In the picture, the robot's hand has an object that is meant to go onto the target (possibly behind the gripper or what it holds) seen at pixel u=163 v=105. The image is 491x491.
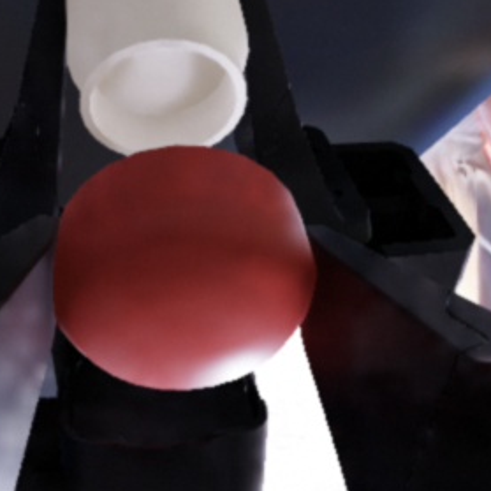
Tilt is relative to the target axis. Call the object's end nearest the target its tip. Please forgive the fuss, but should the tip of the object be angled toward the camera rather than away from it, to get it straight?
Yes
